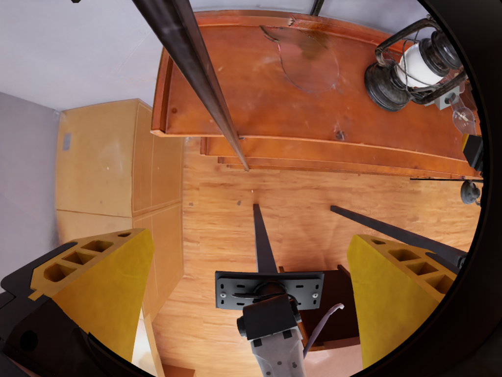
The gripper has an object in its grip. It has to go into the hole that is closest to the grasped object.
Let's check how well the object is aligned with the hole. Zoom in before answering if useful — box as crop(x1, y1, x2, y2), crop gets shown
crop(402, 70, 502, 170)
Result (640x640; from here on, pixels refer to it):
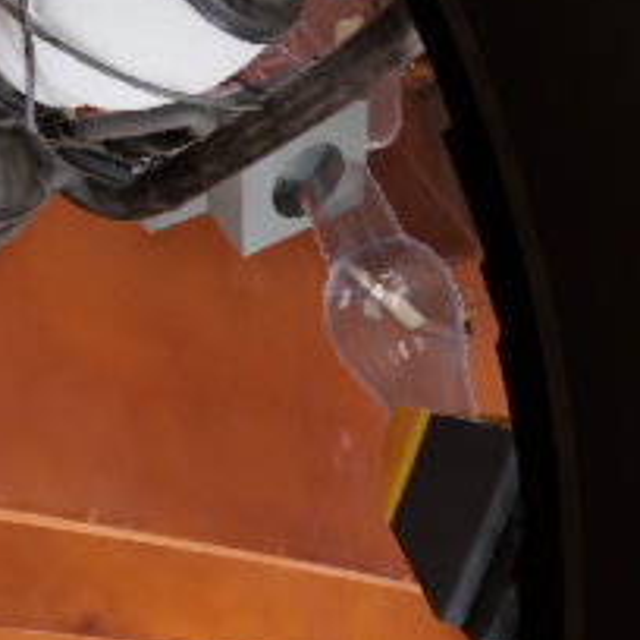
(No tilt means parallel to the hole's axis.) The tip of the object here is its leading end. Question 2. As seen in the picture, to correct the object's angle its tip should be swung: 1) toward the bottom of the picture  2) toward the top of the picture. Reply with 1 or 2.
1
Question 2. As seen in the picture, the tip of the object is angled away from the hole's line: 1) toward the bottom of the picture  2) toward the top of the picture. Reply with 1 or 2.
2
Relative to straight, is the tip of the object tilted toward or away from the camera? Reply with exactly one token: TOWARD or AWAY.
TOWARD
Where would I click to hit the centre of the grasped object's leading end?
(333, 182)
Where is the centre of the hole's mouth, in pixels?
(308, 181)
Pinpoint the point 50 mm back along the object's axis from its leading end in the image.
(395, 316)
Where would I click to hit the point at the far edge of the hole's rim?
(325, 202)
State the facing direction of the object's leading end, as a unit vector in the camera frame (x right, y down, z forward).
[-0.06, -0.96, 0.28]
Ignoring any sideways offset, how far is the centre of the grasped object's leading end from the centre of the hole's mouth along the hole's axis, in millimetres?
7.4 mm
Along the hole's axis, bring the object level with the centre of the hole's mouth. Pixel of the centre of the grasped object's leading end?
(321, 166)
